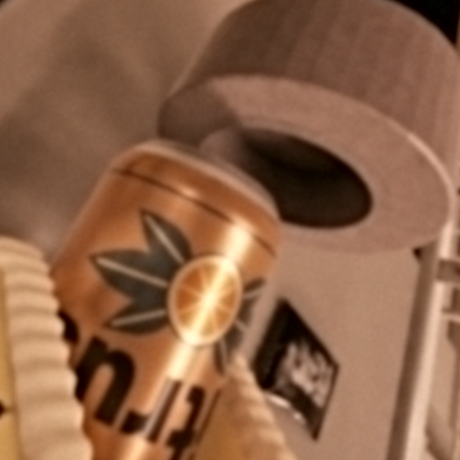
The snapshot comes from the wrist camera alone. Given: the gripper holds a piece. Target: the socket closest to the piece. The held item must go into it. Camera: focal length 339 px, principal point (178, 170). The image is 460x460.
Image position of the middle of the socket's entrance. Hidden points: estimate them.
(277, 184)
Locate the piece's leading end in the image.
(206, 180)
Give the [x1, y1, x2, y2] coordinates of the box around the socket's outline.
[200, 127, 373, 229]
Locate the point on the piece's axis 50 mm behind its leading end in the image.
(140, 311)
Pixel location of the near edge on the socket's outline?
(308, 140)
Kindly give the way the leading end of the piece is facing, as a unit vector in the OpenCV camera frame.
[0.46, -0.85, 0.27]
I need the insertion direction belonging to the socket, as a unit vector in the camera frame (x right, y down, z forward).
[0.45, -0.79, 0.41]
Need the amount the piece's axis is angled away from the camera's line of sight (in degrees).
74 degrees
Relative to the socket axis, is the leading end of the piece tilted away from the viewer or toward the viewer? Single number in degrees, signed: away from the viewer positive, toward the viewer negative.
-9
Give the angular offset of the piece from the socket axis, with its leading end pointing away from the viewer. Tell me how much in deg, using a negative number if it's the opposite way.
-9
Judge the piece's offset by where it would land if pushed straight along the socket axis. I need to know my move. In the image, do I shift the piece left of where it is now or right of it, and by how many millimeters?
Right of it, 24 mm
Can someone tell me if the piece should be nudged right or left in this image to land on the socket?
It should be nudged right.
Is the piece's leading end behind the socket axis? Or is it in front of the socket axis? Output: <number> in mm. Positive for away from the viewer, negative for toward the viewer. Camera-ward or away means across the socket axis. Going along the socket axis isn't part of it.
-7
